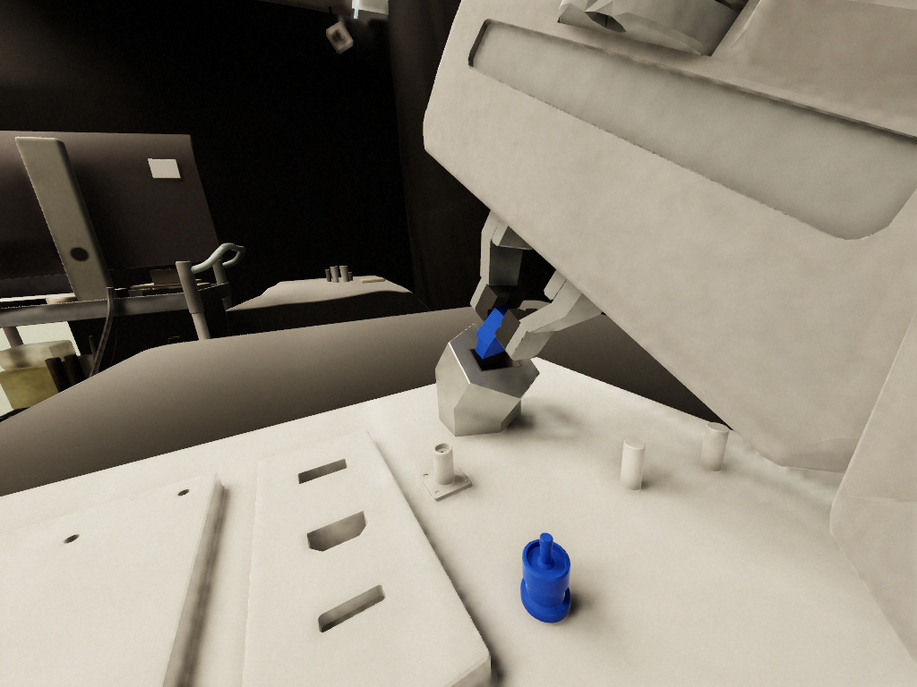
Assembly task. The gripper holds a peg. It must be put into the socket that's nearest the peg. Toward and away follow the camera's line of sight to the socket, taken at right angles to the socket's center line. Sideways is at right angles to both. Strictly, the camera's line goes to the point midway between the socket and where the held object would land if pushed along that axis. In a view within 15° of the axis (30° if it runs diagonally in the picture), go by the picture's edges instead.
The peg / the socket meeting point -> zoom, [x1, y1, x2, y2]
[420, 300, 550, 430]
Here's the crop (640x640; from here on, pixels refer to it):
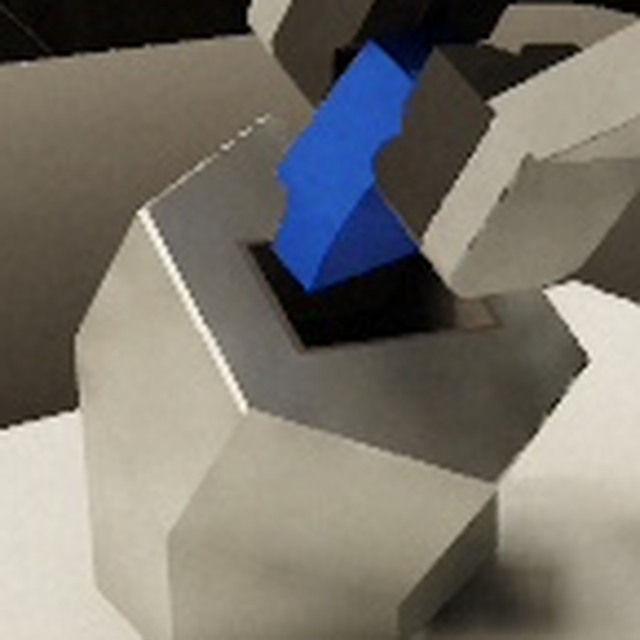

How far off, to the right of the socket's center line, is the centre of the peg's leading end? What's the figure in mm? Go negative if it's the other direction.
-3.7

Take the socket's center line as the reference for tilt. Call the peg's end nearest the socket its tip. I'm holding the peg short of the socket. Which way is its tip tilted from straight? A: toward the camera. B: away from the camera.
B

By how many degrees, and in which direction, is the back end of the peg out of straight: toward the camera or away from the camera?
3°, toward the camera

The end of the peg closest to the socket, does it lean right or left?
It leans right.

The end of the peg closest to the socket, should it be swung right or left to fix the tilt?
It should be swung left.

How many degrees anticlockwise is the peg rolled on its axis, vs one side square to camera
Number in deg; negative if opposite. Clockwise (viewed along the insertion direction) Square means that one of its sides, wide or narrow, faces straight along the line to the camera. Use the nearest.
-35

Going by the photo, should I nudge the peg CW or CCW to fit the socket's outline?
Nudge it 10° CW.

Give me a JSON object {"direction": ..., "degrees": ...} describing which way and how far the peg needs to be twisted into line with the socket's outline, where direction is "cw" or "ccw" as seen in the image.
{"direction": "cw", "degrees": 10}

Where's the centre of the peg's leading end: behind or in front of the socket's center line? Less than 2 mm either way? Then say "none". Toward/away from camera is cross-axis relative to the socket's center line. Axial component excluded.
In front

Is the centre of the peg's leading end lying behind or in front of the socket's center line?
In front

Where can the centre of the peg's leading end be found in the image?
[357, 244]

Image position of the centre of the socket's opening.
[372, 284]

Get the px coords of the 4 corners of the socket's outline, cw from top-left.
[246, 244], [433, 227], [495, 324], [304, 349]

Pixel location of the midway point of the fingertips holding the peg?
[392, 165]

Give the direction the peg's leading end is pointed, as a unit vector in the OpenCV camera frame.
[-0.23, 0.70, 0.68]

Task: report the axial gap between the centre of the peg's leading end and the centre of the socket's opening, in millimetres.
7.6

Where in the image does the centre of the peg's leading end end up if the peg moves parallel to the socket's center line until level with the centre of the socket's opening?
[327, 291]

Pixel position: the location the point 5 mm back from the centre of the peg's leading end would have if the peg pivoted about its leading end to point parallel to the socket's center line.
[378, 211]

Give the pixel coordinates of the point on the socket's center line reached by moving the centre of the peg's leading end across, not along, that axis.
[403, 237]
